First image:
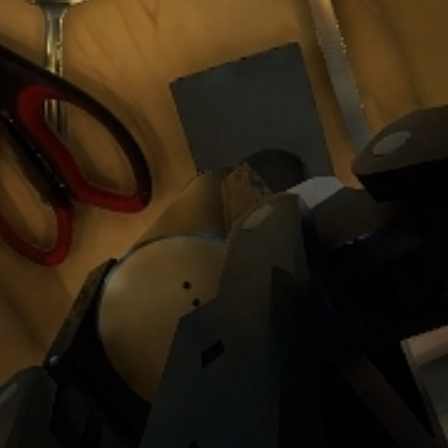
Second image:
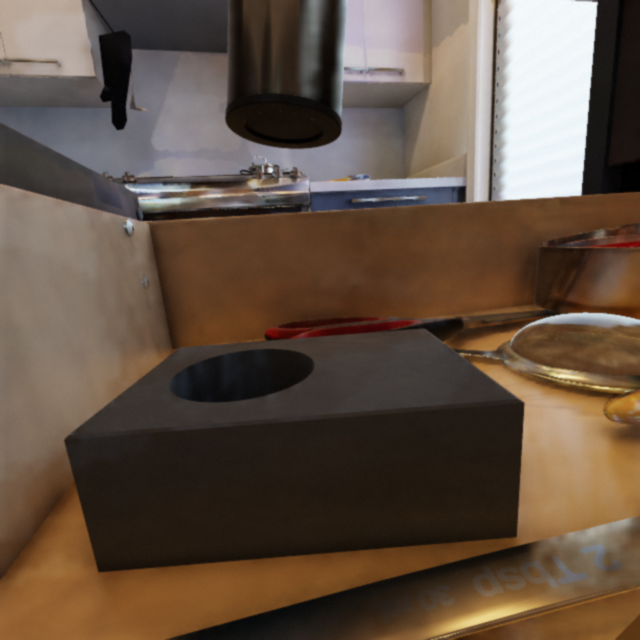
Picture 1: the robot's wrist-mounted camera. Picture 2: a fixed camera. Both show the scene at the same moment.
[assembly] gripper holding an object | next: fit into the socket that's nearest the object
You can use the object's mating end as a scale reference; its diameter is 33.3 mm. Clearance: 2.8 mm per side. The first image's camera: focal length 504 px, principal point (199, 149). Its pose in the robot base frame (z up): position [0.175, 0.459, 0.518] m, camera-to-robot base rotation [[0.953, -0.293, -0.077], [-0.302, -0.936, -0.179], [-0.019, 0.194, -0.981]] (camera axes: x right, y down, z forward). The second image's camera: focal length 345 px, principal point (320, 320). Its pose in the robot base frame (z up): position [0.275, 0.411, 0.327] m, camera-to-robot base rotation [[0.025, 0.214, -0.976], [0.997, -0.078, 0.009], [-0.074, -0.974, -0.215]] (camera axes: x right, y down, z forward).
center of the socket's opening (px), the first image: (272, 190)
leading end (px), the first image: (225, 217)
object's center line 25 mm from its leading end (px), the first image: (219, 238)
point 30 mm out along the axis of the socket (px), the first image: (281, 210)
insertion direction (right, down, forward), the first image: [0.02, -0.19, 0.98]
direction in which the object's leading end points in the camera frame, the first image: [0.12, -0.09, 0.99]
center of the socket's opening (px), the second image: (244, 370)
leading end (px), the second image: (284, 129)
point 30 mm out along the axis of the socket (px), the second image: (230, 260)
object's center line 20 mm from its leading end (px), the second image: (286, 53)
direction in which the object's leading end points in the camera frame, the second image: [-0.05, 0.99, 0.15]
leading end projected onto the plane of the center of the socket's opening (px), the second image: (303, 345)
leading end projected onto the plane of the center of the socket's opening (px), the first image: (220, 170)
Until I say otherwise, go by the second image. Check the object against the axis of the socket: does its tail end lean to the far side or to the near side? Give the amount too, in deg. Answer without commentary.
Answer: far side, 3°
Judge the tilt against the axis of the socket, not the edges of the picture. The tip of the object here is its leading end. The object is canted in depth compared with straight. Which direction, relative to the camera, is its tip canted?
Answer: Toward the camera
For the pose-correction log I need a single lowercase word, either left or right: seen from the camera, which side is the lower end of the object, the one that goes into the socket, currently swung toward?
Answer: left
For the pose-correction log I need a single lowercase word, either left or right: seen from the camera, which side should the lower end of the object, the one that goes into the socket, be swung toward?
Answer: right
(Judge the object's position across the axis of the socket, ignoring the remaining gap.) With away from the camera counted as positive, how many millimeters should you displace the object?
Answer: -17 mm
